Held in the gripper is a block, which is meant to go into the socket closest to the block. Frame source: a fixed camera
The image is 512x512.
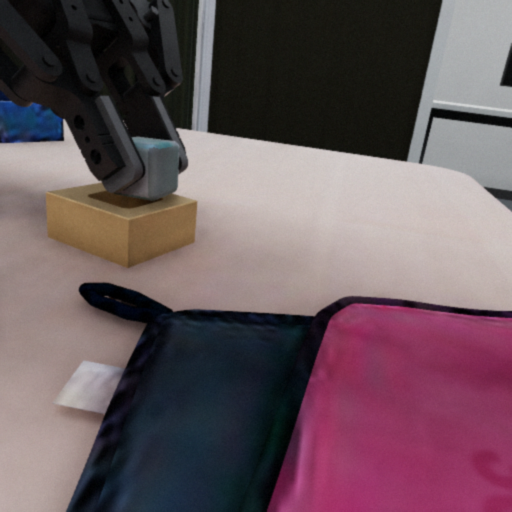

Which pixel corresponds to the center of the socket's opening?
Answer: (125, 197)
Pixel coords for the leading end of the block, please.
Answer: (144, 193)
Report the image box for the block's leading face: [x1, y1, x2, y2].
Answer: [106, 185, 180, 202]
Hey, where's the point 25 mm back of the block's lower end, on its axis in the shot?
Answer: (144, 141)
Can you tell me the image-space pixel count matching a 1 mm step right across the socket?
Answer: 2.1
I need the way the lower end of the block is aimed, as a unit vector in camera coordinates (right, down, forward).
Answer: [-0.07, 0.94, 0.34]
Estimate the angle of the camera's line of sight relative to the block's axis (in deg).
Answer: 77 degrees
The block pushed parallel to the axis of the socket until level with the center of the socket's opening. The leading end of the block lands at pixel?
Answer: (144, 199)
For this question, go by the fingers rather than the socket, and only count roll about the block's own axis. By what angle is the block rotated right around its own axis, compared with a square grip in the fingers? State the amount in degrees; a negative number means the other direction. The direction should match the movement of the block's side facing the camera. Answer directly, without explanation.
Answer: 9
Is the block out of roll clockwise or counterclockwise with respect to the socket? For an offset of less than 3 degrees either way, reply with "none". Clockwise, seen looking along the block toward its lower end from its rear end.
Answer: counterclockwise
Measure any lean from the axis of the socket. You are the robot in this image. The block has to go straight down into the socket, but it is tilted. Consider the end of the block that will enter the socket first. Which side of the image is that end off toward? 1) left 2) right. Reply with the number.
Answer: 2
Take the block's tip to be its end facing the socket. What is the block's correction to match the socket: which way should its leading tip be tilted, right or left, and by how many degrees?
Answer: Left, 2 degrees
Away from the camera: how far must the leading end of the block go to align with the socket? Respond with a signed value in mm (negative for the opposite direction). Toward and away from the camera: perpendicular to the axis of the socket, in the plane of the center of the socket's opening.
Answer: 2
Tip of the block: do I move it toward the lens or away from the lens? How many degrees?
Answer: Away from the lens, 2°
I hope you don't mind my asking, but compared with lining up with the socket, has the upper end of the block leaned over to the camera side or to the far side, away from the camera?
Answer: Far side
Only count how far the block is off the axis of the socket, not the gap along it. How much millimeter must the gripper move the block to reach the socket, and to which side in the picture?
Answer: 9 mm to the left
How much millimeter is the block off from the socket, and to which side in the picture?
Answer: 9 mm to the right
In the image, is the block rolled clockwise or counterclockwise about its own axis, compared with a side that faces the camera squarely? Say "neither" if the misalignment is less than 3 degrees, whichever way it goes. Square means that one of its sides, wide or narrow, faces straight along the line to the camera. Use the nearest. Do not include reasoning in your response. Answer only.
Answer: clockwise
